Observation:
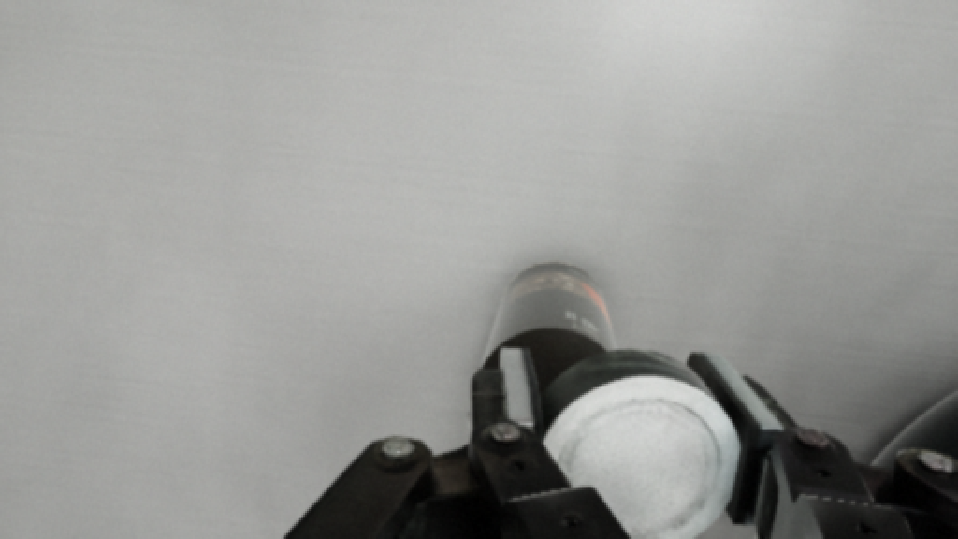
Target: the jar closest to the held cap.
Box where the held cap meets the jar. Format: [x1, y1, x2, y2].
[290, 9, 820, 539]
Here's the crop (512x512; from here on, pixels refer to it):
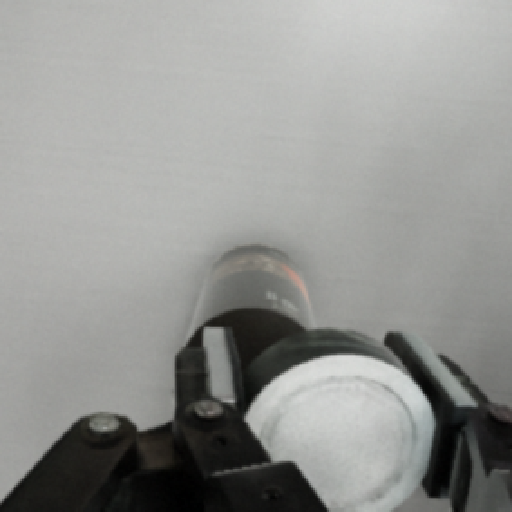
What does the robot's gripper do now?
Swing the held cap's rear end 7.7 deg left and 7.6 deg closer to the camera, pivoting on its leading end. Shift the held cap 16.0 mm left and 4.9 mm farther from the camera. Then push it straight on.
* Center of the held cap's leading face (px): (321, 412)
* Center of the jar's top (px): (252, 379)
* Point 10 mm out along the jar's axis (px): (251, 394)
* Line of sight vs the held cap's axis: 34.5 deg
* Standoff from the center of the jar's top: 33.2 mm
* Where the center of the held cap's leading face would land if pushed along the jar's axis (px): (310, 358)
